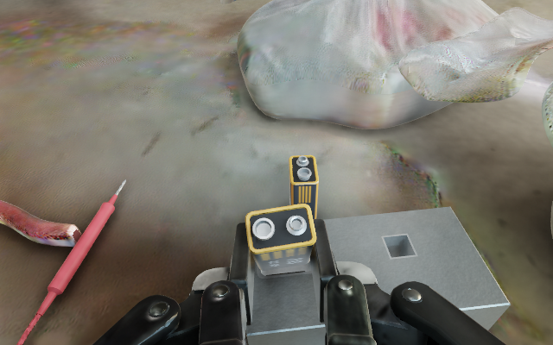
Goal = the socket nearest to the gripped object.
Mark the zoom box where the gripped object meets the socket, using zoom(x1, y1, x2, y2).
zoom(230, 130, 410, 310)
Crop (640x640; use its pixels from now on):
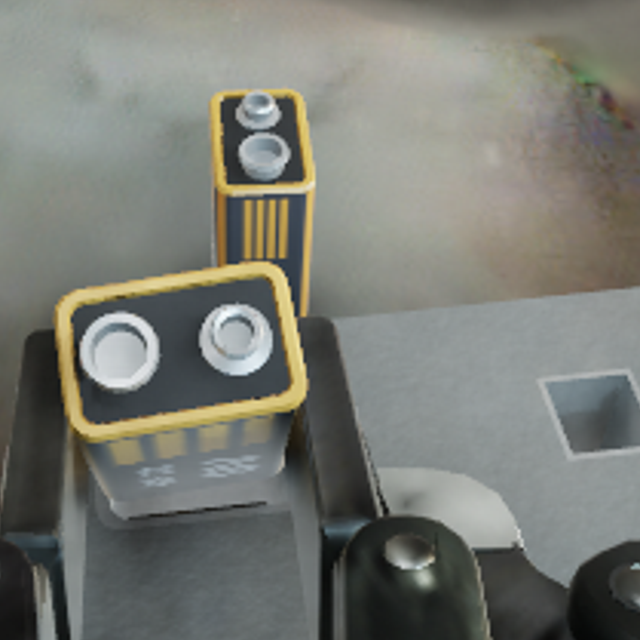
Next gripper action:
Tilt the gripped object's back end 23° to the far side, pivoting on its bottom. Twist it 2° clockwise, as seen from its back end. Move the gripped object 1.8 mm right. Then guide it straight in.
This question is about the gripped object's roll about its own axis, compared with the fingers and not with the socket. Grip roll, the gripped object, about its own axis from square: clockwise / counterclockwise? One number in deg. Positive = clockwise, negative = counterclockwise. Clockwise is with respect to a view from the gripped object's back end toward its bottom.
-7
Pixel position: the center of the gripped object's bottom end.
[186, 429]
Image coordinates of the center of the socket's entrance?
[200, 456]
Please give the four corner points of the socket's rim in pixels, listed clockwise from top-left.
[103, 415], [282, 396], [303, 500], [111, 522]
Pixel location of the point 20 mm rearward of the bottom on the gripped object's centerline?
[183, 398]
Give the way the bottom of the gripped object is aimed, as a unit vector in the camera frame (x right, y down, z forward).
[0.04, 0.40, 0.92]
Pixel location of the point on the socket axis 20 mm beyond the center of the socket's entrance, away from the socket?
[197, 371]
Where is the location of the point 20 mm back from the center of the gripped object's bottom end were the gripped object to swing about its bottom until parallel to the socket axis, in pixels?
[182, 340]
